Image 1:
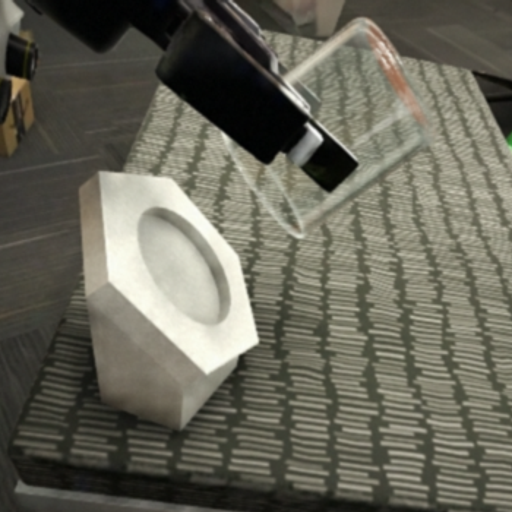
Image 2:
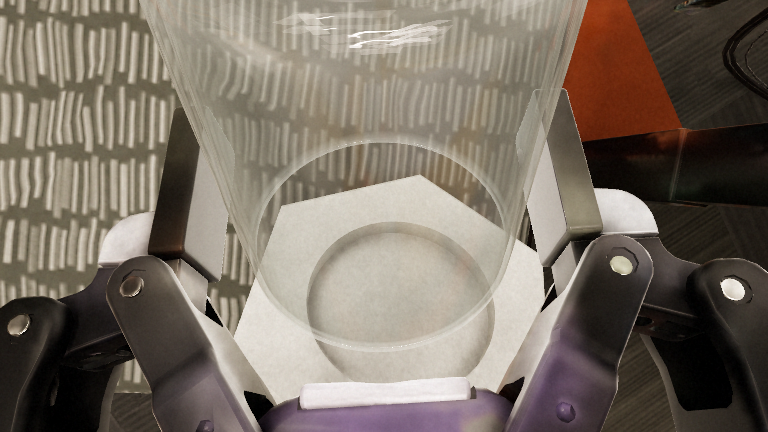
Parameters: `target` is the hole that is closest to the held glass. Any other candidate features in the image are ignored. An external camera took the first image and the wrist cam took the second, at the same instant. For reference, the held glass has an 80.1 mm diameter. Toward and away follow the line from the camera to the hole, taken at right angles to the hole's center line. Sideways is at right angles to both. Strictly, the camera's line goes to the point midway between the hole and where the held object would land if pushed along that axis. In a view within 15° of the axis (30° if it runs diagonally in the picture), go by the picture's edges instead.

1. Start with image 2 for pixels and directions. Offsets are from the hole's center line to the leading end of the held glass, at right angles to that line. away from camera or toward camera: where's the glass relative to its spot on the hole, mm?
toward camera, 13.6 mm
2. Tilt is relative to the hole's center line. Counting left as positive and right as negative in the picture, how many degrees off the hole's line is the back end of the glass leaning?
7.8°
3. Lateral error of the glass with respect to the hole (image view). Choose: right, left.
Left
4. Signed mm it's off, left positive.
14.2 mm
